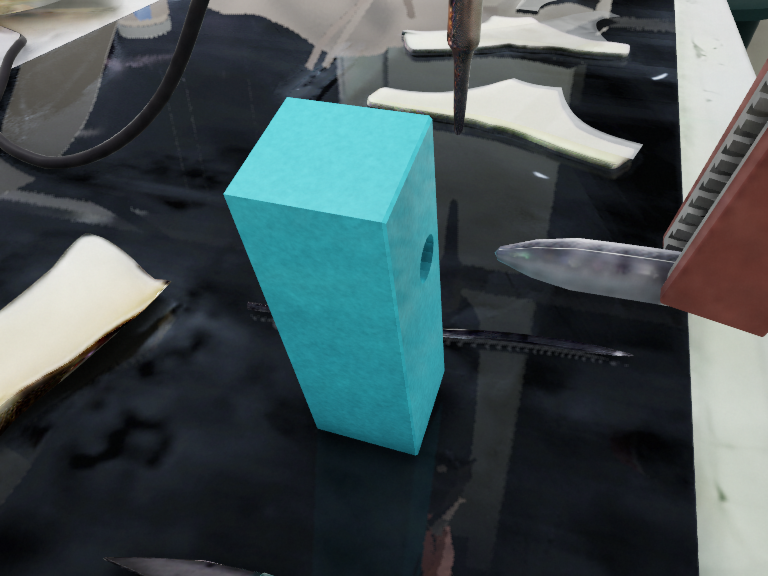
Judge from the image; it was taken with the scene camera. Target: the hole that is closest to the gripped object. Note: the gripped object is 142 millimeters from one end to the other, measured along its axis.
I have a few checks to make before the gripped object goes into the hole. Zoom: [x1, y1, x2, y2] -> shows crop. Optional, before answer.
[400, 80, 750, 430]
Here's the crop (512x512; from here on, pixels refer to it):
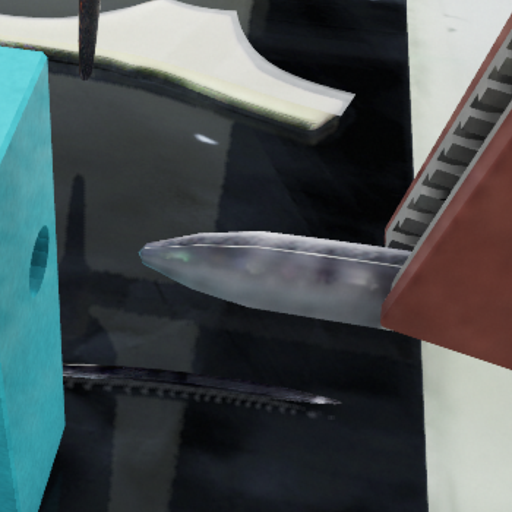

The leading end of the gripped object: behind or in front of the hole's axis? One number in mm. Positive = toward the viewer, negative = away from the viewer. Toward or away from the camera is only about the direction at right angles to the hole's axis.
0

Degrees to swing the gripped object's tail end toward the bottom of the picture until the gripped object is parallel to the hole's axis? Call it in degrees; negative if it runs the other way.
1.3
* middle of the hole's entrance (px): (39, 261)
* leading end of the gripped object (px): (138, 252)
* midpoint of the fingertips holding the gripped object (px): (457, 293)
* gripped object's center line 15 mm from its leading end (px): (245, 269)
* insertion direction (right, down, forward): [-0.94, -0.20, 0.27]
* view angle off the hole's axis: 77.6°
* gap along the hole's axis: 14 mm
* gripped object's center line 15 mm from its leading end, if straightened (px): (244, 272)
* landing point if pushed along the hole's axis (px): (44, 235)
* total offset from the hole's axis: 4 mm
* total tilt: 1.3°
